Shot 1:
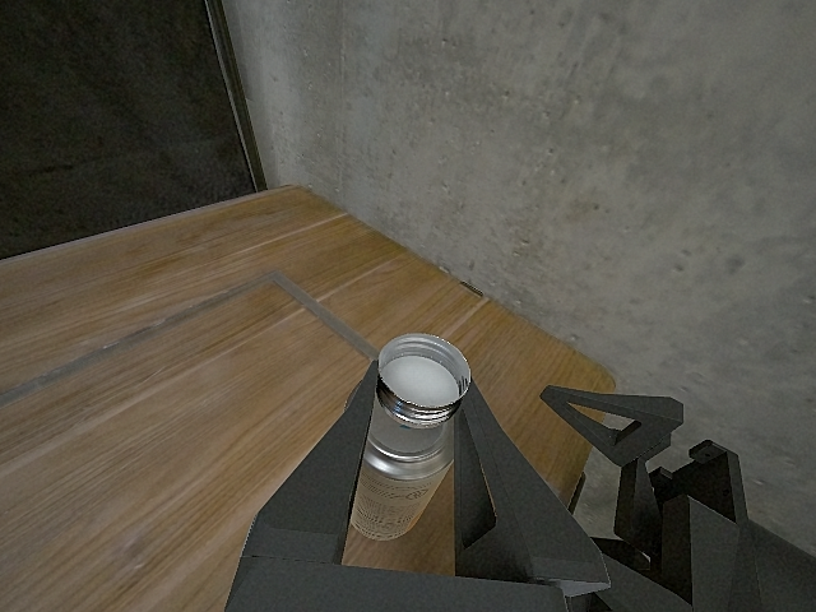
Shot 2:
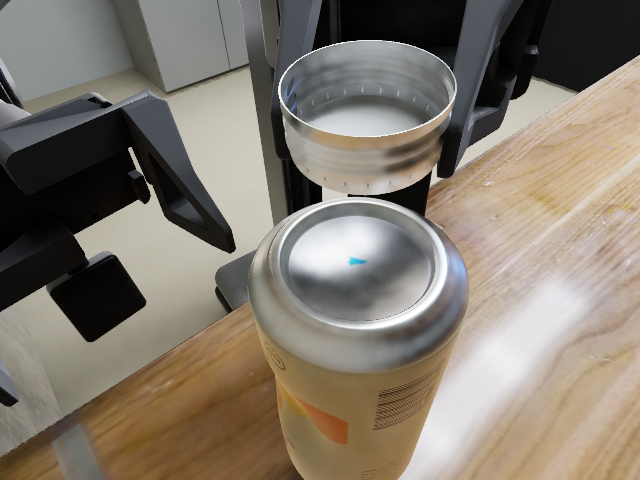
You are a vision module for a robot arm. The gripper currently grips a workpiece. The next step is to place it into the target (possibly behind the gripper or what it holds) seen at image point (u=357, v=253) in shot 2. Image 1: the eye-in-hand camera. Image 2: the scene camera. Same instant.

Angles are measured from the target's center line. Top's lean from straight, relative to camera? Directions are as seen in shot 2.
4° toward the camera.
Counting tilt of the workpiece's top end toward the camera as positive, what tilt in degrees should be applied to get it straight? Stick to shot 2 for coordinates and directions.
-4°
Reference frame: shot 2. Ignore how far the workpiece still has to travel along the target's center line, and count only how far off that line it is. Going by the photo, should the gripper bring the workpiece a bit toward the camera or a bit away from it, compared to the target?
A bit toward the camera, 8.4 mm.
